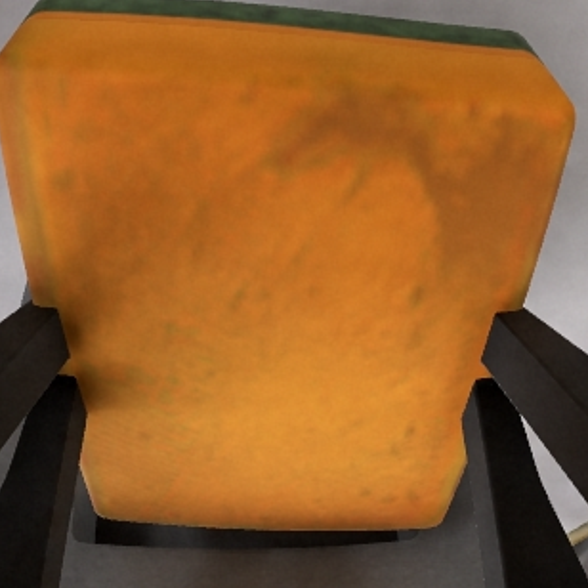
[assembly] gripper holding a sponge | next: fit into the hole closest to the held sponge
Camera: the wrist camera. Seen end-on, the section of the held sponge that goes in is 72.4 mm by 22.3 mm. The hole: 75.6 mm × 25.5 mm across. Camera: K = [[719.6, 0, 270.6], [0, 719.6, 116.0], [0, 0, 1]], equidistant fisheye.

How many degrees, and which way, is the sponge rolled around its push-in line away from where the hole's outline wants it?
2° clockwise.

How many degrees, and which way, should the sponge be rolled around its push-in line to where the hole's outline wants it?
2° counterclockwise.

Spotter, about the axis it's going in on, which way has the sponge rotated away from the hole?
Clockwise

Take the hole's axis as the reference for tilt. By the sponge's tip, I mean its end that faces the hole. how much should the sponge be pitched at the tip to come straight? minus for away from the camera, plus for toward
-6°

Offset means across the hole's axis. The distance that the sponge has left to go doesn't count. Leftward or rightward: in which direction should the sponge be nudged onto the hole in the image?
Leftward

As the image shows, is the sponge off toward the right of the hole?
Yes

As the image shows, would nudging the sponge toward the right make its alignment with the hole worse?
Yes
